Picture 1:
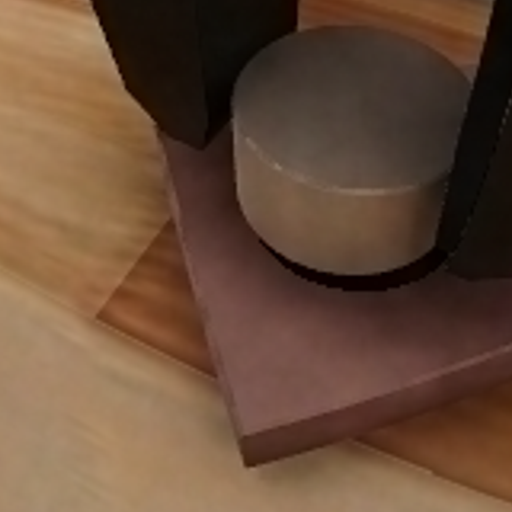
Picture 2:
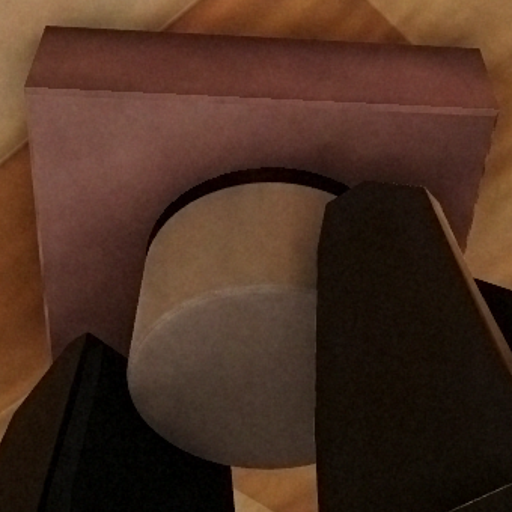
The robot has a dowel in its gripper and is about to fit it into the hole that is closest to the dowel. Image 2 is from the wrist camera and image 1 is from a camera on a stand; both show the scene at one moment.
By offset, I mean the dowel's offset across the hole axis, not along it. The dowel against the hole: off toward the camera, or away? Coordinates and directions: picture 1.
toward the camera
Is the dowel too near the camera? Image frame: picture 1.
Yes
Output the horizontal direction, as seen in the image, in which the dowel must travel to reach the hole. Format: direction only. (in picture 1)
right
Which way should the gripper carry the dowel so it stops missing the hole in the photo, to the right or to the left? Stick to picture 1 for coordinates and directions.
It should carry it to the right.
